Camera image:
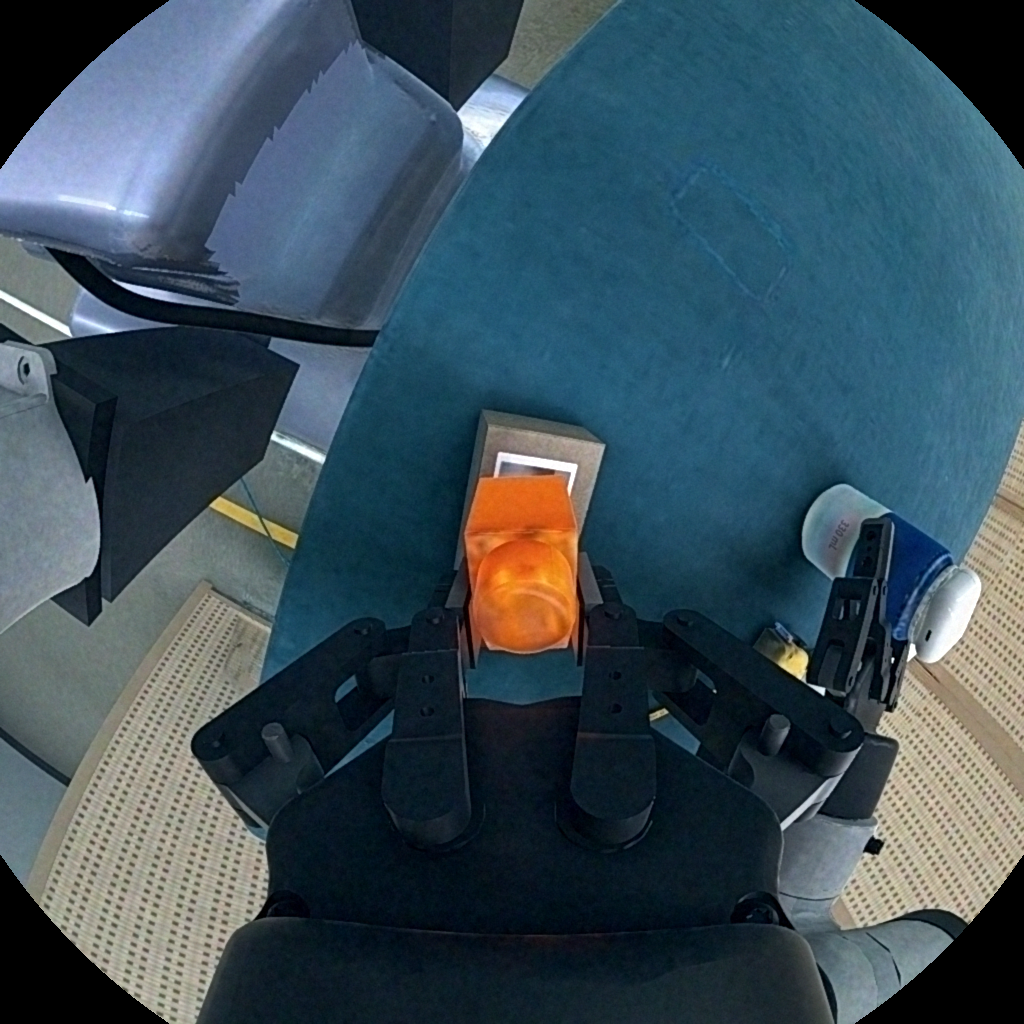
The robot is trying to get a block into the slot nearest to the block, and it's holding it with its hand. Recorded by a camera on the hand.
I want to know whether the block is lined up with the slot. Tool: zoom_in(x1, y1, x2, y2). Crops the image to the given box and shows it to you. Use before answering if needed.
zoom_in(360, 370, 700, 710)
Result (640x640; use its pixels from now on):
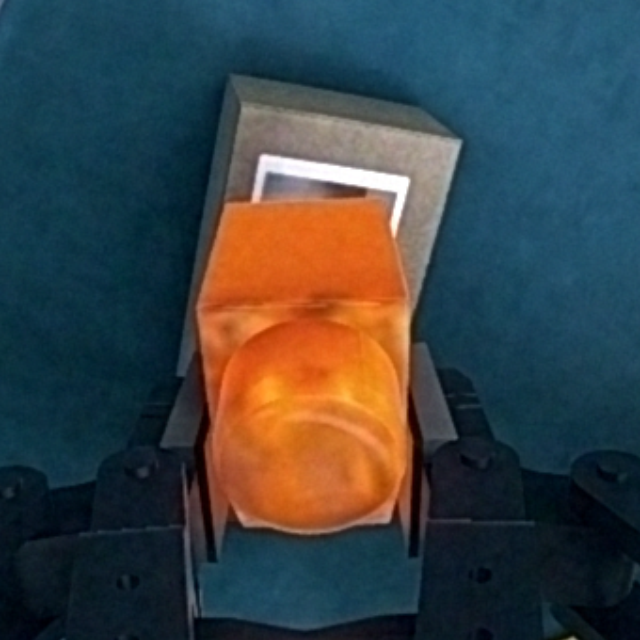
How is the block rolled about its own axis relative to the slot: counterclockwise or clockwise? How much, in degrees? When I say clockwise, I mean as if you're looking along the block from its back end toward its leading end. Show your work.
Across its leading end, its midline runs from (237, 346) to (384, 341)
Matched to the slot, that would run from (238, 330) to (382, 357)
So it's rolled about 14° counterclockwise
=> counterclockwise, 14°
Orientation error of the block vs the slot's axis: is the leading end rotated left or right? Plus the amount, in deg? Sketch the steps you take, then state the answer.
Leading end at (310, 344)
50 mm back along its center line: (310, 514)
If it were straight, that would be at (368, 510)
The difference has a component of 55.6 px left
At about 6.79 px/mm, that's 55.6 / 6.79 = 8.2 mm
Its back end leans asin(8.2 / 50) = 9° that way, so its leading end points right
=> right, 9°
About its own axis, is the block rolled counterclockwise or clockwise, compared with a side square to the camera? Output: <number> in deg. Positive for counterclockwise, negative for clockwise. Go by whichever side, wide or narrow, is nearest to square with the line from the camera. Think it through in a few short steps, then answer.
Across its leading end, its midline runs from (237, 346) to (384, 341)
Square to the camera, that would run from (237, 343) to (384, 343)
So it's rolled about 2° counterclockwise
=> 2
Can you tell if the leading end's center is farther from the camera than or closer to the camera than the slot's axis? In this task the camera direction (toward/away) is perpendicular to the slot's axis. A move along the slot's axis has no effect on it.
closer
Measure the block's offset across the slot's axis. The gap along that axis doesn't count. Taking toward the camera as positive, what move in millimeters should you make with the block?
-6.4 mm
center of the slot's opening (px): (304, 307)
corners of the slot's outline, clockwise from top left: (265, 171), (398, 191), (336, 422), (218, 412)
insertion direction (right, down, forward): [-0.14, -0.41, 0.90]
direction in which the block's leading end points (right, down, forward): [0.03, -0.42, 0.91]
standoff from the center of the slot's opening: 26.6 mm
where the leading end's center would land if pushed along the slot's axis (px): (291, 286)
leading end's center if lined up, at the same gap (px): (325, 367)
